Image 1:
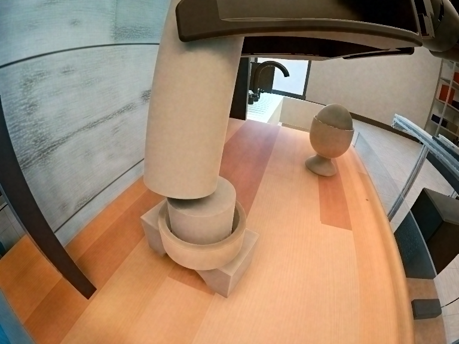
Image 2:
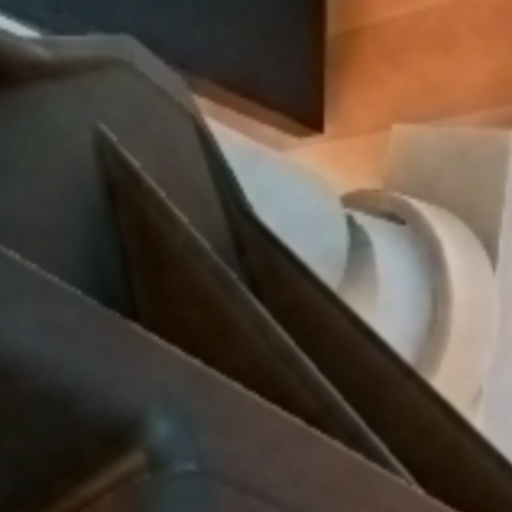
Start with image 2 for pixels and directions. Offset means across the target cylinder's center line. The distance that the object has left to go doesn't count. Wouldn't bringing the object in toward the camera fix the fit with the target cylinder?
Yes

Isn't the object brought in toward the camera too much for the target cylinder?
No

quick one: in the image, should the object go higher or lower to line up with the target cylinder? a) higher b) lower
b

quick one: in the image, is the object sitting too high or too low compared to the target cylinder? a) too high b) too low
a

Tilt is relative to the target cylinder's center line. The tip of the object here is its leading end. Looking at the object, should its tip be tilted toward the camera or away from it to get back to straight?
toward
